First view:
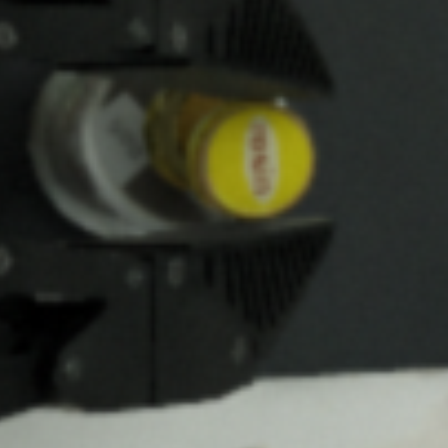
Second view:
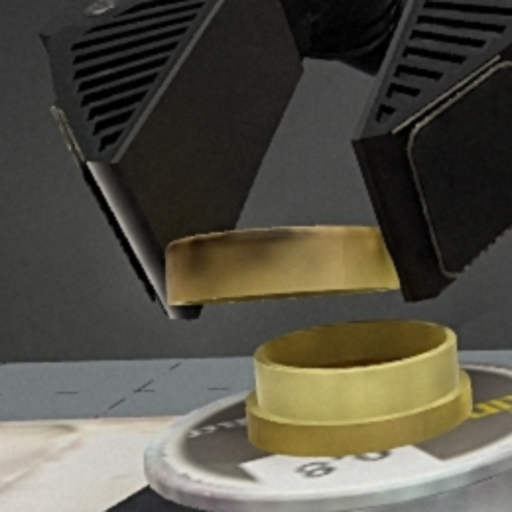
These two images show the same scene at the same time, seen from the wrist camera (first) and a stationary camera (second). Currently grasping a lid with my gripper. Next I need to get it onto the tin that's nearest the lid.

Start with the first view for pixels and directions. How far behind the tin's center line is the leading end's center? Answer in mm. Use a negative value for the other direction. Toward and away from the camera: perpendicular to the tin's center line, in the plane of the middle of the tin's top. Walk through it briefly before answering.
The first view: leading end at (248, 160), tin at (224, 129)
The second view: leading end at (288, 295), tin at (356, 342)
Let g be the gap along the axis, d the offset away from the first view's camera, and s the offset downward in the first view
s ≈ 8.5 mm
In the first view it looks 4.1 mm out along the axis: 0.54 g + 0.84 d - 0.03 s = 4.1
In the second view it looks 7.1 mm out along the axis: 0.97 g - 0.24 d + 0.04 s = 7.1
Solving: g = 7.1 mm, d = 0.6 mm
Answer: 0.6
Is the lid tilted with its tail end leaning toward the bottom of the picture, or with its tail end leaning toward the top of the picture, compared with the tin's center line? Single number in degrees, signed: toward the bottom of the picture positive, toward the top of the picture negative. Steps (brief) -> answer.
Leading end at (248, 160)
10 mm back along its center line: (263, 159)
If it were straight, that would be at (272, 156)
The difference has a component of 1.1 px toward the bottom of the picture
At about 4.11 px/mm, that's 1.1 / 4.11 = 0.3 mm
Its tail end leans asin(0.3 / 10) = 2° that way, so its leading end points toward the top of the picture
Answer: 2
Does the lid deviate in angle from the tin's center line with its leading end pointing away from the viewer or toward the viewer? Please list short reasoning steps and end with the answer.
Leading end at (248, 160)
10 mm back along its center line: (263, 159)
If it were straight, that would be at (272, 156)
The difference has a component of 8.0 px toward the viewer
At about 3.6 px/mm, that's 8.0 / 3.6 = 2.2 mm
Its tail end leans asin(2.2 / 10) = 13° that way, so its leading end points away from the viewer
Answer: away
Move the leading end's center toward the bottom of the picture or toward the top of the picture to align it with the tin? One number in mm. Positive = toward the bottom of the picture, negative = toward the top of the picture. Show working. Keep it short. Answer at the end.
Leading end at (248, 160), tin at (224, 129)
Gap along the axis ≈ 7.1 mm
Pushed straight on, it lands at (231, 162)
Its miss has a component of 33.1 px toward the bottom of the picture
Scale that way ≈ 3.91 px/mm
Offset = 33.1 / 3.91 = 8.5 mm
Answer: -8.5
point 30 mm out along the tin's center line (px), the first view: (297, 117)
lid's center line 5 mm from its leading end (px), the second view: (286, 258)
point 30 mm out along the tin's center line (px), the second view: (340, 121)
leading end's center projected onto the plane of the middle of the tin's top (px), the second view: (292, 347)
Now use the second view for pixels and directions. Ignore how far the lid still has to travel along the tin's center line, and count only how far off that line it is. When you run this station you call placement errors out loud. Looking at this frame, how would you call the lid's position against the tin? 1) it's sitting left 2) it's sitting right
1
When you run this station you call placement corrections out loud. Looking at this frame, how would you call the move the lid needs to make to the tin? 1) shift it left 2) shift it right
2
